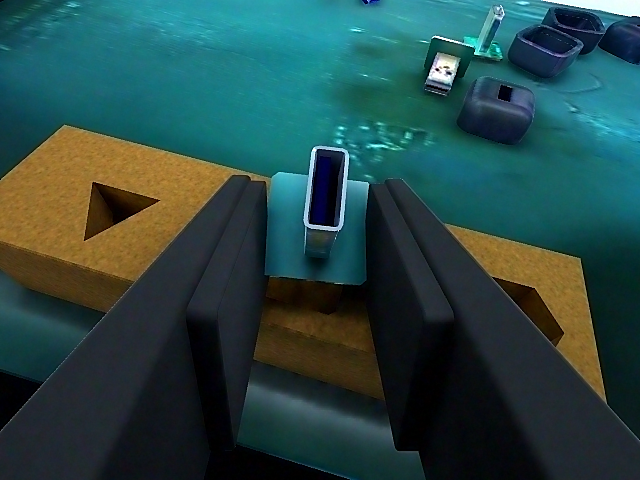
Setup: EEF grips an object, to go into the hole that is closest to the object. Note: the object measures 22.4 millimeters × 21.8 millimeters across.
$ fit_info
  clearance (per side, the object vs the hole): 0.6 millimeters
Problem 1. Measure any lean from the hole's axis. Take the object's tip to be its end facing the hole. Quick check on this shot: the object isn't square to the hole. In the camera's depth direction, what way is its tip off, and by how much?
Away from the camera, 20°

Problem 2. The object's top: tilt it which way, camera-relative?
Away from the camera.

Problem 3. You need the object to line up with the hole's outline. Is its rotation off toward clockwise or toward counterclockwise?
It's off toward counterclockwise.

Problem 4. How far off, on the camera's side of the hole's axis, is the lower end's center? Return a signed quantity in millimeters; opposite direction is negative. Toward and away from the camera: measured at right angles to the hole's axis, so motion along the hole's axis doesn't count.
0

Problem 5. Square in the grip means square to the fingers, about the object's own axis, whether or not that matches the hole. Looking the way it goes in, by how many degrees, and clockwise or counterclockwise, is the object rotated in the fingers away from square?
It's rotated 5° clockwise away from square.
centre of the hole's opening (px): (300, 259)
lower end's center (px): (317, 230)
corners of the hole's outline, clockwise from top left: (272, 211), (357, 234), (334, 316), (235, 287)
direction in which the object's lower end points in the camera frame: [-0.06, 0.26, 0.96]
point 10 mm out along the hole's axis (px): (301, 234)
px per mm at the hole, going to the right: 4.2

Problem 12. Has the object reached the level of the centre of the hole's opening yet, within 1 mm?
no
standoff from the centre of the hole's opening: 12 mm
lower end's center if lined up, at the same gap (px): (302, 228)
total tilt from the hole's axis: 20 degrees
